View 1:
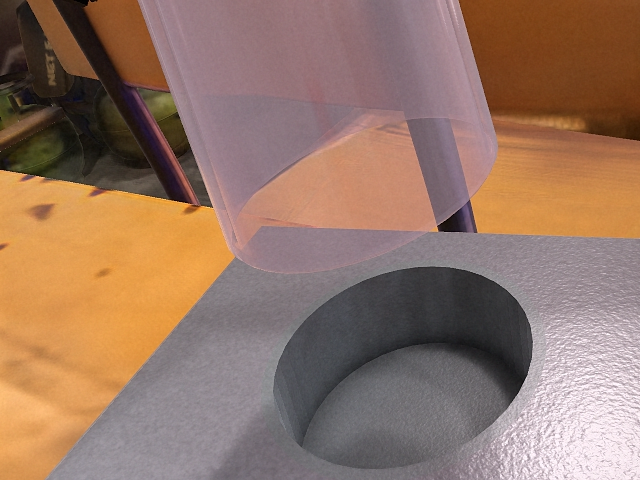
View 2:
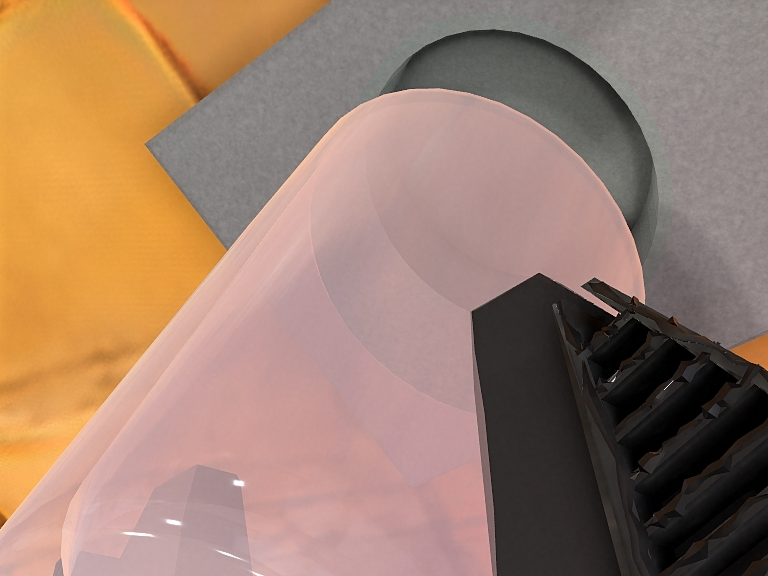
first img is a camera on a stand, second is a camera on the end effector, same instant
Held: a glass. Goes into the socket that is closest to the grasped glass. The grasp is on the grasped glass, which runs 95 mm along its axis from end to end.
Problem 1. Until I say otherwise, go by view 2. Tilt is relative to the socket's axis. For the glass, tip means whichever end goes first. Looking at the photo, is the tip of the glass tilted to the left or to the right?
To the right.
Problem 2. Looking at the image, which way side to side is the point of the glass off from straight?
Right
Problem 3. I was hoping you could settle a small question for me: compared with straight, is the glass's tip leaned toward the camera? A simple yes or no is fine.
Yes
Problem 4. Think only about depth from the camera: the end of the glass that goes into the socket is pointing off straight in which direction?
Toward the camera
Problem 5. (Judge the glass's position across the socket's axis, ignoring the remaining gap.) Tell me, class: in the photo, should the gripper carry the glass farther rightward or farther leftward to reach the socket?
It should carry it farther rightward.
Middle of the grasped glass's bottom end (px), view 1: [360, 185]
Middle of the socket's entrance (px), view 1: [400, 351]
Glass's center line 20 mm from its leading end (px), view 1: [333, 96]
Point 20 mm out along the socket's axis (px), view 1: [386, 282]
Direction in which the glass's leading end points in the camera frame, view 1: [0.29, 0.84, 0.46]
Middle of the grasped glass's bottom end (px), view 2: [465, 268]
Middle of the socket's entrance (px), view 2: [508, 188]
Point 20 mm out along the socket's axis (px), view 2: [498, 223]
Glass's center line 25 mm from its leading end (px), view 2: [430, 344]
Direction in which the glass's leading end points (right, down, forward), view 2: [0.29, -0.47, 0.83]
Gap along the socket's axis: 43.1 mm
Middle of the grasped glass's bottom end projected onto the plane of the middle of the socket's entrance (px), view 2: [494, 185]
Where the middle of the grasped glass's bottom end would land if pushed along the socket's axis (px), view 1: [394, 344]
